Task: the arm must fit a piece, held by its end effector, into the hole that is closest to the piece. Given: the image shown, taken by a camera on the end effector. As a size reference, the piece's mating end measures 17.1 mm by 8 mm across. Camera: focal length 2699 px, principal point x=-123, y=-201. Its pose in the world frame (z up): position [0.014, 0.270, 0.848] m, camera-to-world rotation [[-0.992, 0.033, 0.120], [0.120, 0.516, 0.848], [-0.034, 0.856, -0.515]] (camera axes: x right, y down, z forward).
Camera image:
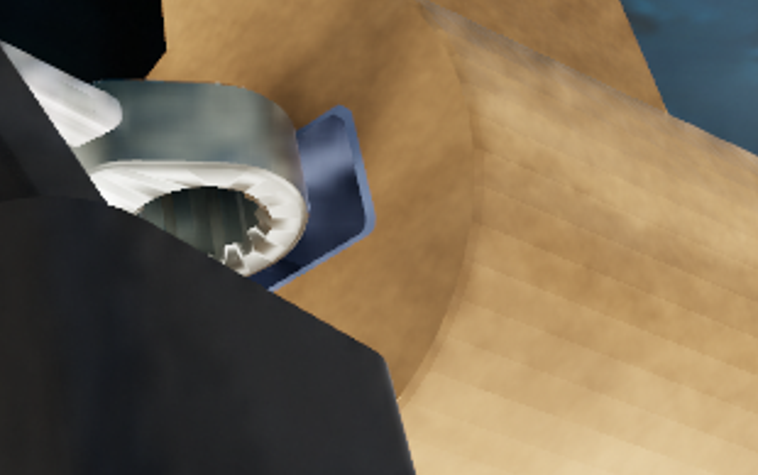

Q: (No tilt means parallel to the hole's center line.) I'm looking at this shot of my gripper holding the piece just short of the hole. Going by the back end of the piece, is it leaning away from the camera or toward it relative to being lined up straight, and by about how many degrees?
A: Away from the camera, 3.1°
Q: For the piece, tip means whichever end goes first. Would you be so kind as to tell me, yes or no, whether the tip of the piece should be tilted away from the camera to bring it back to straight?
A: Yes
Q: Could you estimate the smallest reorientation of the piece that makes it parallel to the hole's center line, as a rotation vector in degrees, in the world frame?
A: [-3, -3, -1]
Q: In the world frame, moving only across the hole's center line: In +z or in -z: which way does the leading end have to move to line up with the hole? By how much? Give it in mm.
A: 0.7 mm -z
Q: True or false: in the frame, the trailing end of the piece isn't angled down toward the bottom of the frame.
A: True
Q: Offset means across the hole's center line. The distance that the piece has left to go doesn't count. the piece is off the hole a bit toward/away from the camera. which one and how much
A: toward, 2.0 mm
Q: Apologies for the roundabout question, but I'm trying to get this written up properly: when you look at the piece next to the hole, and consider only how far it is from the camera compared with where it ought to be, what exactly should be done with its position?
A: Move it farther from the camera
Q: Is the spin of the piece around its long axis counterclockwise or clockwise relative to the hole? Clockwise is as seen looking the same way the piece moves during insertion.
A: counterclockwise
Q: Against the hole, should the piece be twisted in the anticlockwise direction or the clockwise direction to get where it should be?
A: clockwise
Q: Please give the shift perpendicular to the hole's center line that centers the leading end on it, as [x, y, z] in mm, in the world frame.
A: [1.4, 1.3, -0.7]
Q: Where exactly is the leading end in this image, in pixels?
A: x=269, y=222
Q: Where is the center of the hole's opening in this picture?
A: x=262, y=224
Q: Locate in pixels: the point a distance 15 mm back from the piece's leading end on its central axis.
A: x=127, y=156
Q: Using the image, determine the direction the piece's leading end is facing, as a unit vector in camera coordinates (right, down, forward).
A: [0.78, 0.40, 0.48]
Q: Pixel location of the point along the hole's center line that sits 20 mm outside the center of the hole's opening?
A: x=75, y=152
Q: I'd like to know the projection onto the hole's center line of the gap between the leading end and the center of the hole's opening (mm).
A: 1.2
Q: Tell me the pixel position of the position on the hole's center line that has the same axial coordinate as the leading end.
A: x=251, y=220
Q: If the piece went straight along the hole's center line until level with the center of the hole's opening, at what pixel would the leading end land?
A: x=280, y=226
